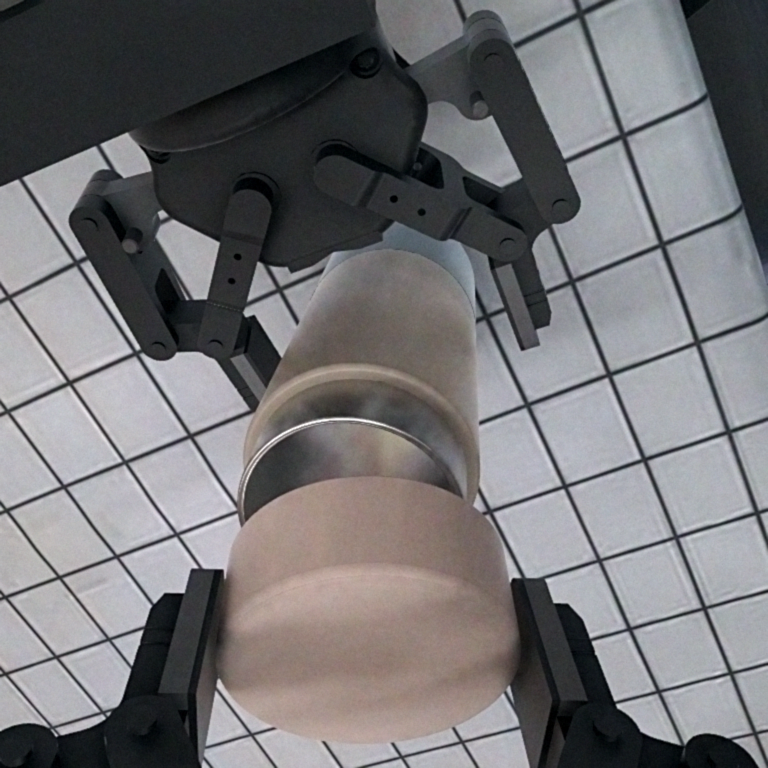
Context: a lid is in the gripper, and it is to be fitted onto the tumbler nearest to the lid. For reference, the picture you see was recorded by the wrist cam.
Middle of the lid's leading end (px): (367, 571)
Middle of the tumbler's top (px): (350, 518)
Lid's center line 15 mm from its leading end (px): (368, 626)
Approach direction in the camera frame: [0.09, -0.45, 0.89]
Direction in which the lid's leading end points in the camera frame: [-0.03, -0.63, 0.78]
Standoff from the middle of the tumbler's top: 13.2 mm
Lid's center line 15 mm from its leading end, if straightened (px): (359, 616)
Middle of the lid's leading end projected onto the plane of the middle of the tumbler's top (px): (373, 535)
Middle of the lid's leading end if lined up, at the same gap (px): (342, 552)
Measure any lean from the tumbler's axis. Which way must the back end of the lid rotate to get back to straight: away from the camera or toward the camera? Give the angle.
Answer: Toward the camera, 11.1°
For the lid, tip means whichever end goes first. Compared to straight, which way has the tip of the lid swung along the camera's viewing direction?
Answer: Toward the camera
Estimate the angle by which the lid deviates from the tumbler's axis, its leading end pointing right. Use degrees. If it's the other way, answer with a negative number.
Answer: -8.8
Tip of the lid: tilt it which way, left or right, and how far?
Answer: 8.8° to the right
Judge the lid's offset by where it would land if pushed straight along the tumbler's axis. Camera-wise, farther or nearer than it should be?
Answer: Farther
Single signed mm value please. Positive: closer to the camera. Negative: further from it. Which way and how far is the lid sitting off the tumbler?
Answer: -4.0
